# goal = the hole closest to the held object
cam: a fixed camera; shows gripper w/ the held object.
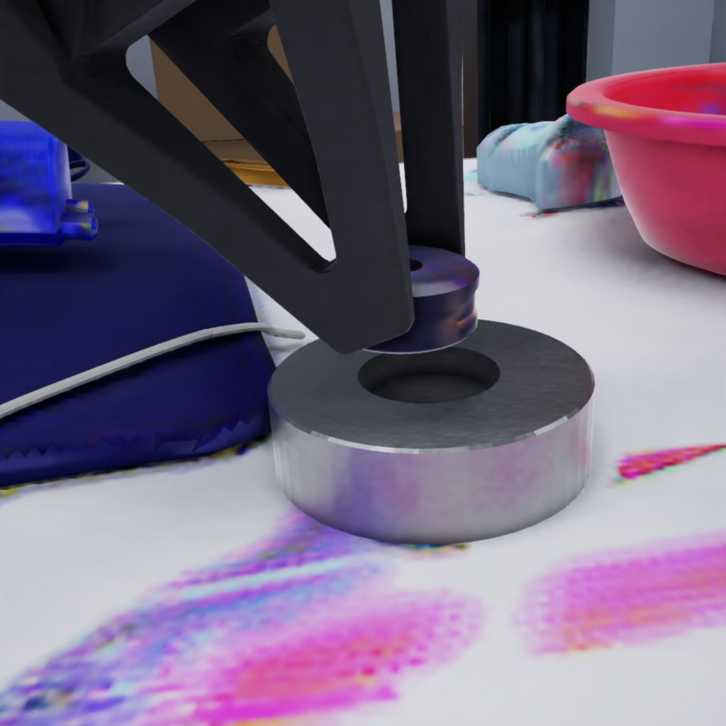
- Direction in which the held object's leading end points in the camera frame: [0.01, 0.91, 0.41]
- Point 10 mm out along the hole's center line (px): [427, 325]
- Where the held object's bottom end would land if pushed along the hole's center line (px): [403, 399]
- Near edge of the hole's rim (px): [430, 403]
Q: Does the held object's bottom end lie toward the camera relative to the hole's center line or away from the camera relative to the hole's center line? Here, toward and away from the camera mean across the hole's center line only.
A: Toward
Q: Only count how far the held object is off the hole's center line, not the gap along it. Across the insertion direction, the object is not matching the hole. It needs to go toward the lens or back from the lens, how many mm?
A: Back from the lens, 11.9 mm.
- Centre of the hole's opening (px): [428, 372]
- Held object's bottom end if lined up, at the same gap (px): [426, 302]
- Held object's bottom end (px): [400, 325]
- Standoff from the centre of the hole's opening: 14.7 mm
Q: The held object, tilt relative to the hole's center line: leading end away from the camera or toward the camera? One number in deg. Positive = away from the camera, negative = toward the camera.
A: 1
